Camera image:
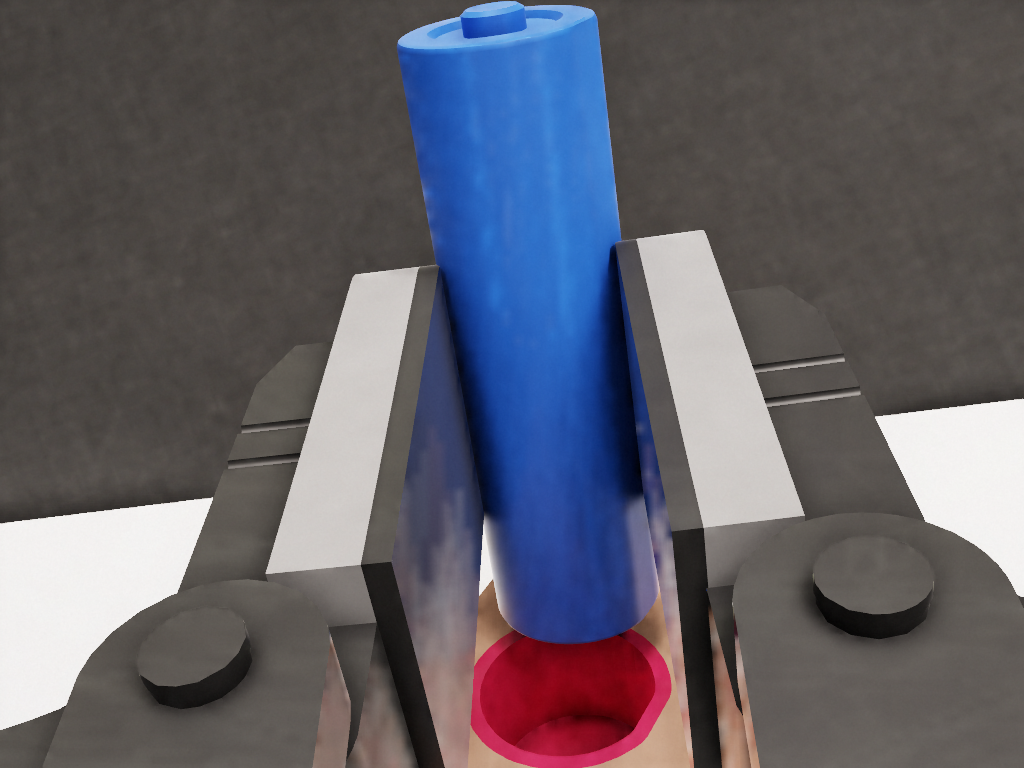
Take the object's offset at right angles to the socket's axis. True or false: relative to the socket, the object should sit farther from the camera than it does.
False
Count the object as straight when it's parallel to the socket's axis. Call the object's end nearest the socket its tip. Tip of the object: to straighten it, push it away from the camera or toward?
Away
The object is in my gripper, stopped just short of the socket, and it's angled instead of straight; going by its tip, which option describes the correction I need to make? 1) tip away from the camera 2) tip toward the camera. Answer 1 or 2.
1
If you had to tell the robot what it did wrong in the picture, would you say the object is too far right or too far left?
I'd say it's too far right.
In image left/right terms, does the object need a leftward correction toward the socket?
Yes
